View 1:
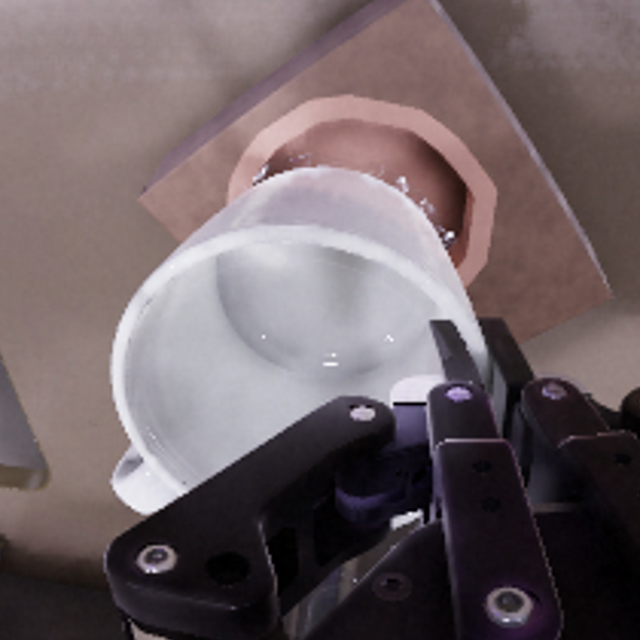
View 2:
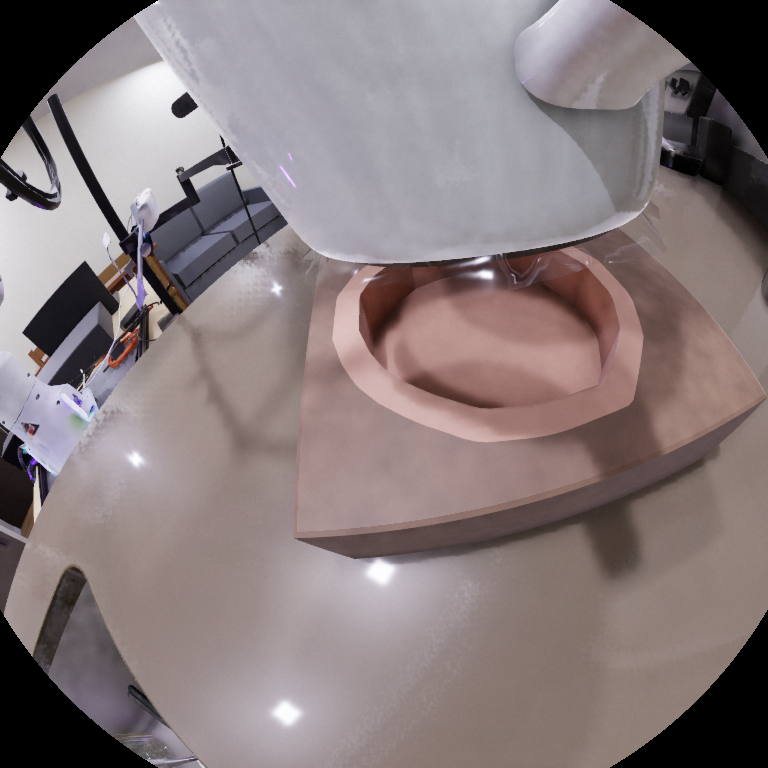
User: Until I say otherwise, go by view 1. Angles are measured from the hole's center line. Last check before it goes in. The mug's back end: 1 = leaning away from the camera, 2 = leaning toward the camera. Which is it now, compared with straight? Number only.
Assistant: 2
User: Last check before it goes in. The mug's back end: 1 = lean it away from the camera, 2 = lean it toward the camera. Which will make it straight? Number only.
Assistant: 1
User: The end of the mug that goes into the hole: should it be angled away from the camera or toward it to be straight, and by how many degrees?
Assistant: Toward the camera, 7.8°
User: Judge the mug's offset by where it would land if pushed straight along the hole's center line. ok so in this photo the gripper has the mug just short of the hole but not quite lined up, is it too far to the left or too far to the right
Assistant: too far to the left
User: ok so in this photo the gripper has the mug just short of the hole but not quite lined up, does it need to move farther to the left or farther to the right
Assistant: farther to the right
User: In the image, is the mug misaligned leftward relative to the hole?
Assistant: Yes
